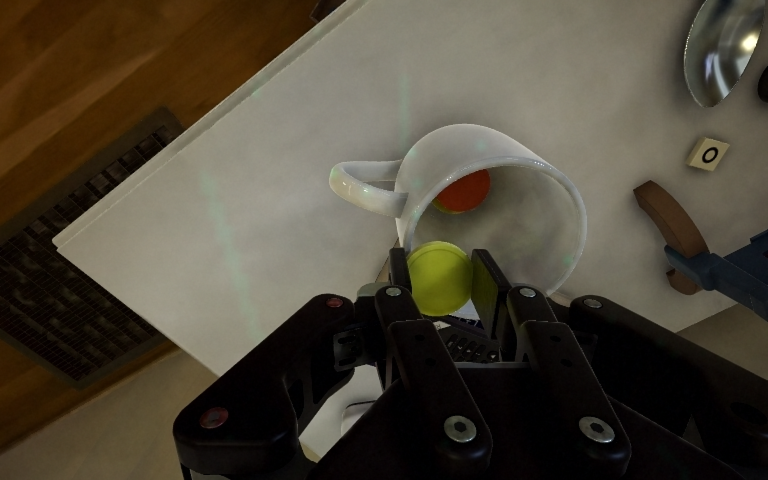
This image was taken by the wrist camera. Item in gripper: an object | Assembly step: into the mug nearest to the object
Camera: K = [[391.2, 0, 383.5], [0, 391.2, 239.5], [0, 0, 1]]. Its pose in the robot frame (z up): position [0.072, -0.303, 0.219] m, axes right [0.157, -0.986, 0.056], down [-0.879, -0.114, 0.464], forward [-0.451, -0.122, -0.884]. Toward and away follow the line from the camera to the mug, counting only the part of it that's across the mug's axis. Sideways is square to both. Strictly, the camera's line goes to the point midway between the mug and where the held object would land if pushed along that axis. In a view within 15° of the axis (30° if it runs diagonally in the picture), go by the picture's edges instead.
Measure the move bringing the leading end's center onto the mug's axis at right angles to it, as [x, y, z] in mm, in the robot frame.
[14.8, -24.9, 0.0]
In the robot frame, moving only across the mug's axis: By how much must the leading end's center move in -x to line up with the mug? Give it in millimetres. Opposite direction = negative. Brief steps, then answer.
Move right ≈ 28.8 mm, along [0.58, -0.81, 0.00]
Move away from the camera ≈ 2.4 mm, along [-0.81, -0.58, 0.00]
x: 28.8 × 0.58 + 2.4 × -0.81 = 14.8 mm
So: -14.8
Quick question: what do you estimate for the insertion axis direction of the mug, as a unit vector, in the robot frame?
[0.00, 0.00, -1.00]
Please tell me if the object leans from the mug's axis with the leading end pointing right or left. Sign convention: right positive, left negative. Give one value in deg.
-5
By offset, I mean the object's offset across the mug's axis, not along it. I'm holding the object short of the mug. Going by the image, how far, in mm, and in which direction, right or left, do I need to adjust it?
28.8 mm, right
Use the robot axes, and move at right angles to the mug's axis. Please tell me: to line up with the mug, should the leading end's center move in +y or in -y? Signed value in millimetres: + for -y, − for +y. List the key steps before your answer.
Move right ≈ 28.8 mm, along [0.58, -0.81, 0.00]
Move away from the camera ≈ 2.4 mm, along [-0.81, -0.58, 0.00]
y: 28.8 × -0.81 + 2.4 × -0.58 = -24.7 mm
So: 24.7
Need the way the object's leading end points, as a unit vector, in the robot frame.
[-0.24, -0.06, -0.97]
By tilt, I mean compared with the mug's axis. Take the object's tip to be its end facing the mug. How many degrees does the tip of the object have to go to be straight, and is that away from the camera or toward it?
13°, toward the camera
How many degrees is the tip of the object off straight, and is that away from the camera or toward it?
13°, away from the camera
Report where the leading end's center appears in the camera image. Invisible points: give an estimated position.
(436, 276)
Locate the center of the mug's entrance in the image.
(495, 248)
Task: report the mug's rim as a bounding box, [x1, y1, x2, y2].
[410, 166, 580, 315]
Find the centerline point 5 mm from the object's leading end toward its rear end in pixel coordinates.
(437, 280)
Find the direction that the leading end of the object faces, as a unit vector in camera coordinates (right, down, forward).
[-0.04, -0.23, 0.97]
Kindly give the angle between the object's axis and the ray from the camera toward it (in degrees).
21
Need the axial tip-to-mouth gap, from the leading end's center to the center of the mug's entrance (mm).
5.5
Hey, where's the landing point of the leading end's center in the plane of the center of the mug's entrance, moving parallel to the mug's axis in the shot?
(433, 270)
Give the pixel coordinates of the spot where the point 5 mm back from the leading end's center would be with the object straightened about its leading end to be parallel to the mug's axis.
(438, 283)
